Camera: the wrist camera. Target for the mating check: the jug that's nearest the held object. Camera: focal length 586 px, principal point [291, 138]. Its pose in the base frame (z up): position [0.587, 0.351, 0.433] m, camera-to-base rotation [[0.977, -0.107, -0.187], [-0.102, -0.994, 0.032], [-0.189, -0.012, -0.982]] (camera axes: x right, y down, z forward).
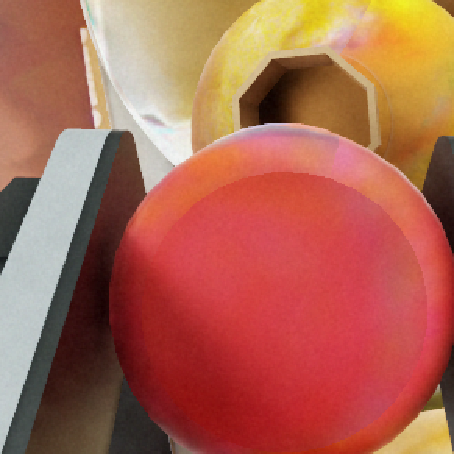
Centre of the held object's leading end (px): [283, 255]
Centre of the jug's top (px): [303, 121]
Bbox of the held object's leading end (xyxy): [149, 122, 415, 384]
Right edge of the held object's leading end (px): [415, 253]
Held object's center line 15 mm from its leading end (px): [285, 291]
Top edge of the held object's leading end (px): [283, 122]
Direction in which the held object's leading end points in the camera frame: [-0.03, -0.06, 1.00]
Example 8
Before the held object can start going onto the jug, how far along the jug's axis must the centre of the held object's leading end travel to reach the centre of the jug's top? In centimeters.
Can't tell exactly when looking along the axis: probably 3.30 to 4.60 cm. A side view would help.
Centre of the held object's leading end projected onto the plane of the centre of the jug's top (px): [320, 222]
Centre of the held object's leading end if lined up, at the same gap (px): [259, 110]
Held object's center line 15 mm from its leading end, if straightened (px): [255, 280]
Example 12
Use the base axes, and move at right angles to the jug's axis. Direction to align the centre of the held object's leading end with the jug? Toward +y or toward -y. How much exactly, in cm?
1.98 cm +y
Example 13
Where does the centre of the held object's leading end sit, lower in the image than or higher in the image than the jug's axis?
Lower
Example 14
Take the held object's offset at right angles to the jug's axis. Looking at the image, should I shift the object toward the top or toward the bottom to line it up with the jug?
Shift it toward the top of the image.
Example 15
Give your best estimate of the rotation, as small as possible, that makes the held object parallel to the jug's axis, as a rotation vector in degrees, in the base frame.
[-5, -12, 0]
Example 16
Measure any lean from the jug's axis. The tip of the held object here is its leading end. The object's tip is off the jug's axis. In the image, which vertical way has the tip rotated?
Up
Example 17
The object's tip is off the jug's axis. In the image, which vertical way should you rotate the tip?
Down
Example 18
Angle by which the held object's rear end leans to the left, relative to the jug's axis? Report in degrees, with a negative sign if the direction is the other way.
-12.5
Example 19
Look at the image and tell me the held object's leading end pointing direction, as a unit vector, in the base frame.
[-0.21, 0.09, -0.97]
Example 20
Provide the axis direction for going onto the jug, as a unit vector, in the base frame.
[0.00, 0.00, -1.00]
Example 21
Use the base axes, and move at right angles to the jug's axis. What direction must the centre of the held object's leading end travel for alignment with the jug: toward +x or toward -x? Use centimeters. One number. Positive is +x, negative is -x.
-0.12
